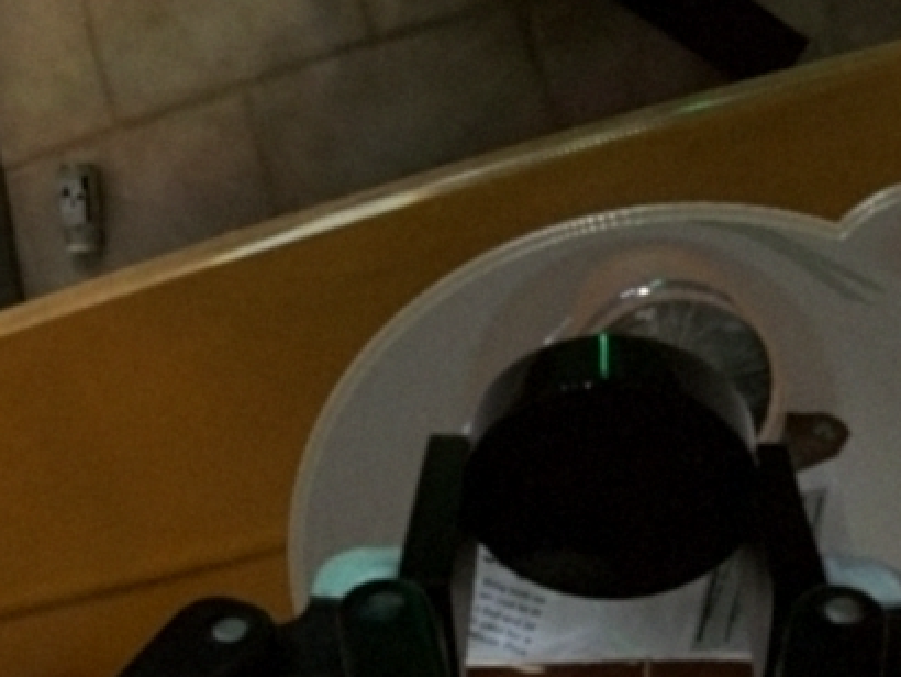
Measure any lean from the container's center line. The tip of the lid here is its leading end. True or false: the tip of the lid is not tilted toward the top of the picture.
False
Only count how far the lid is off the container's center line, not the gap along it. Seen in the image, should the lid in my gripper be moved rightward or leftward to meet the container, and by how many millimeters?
Rightward, 12.9 mm
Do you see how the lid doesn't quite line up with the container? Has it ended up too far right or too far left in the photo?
It's ended up too far left.
